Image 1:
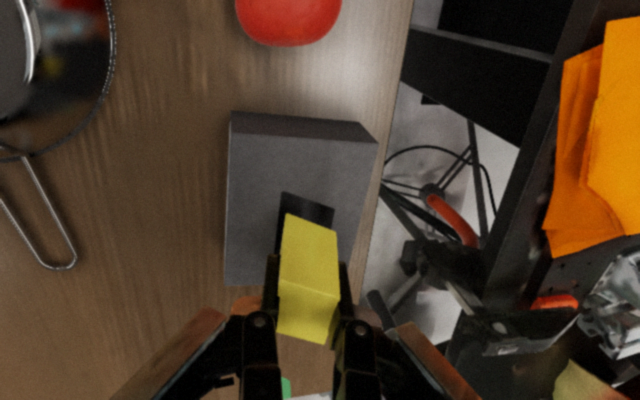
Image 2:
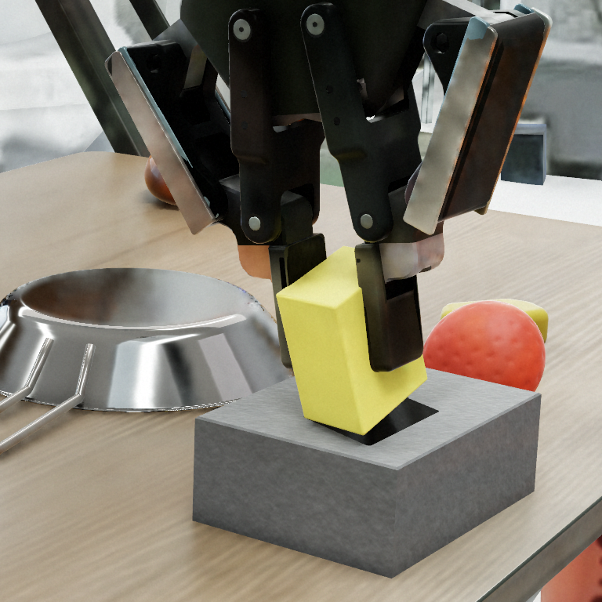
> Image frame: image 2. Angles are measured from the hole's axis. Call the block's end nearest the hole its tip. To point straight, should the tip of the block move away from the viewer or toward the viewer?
toward
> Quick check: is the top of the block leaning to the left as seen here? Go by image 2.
Yes.
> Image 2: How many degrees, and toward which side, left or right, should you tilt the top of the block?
14 degrees, right
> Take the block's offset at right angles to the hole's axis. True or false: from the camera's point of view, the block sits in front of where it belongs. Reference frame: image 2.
True
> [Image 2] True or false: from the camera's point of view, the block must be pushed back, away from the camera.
True
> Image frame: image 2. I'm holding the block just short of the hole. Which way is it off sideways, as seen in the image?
Left.
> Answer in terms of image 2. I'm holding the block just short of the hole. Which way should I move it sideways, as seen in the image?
Right.
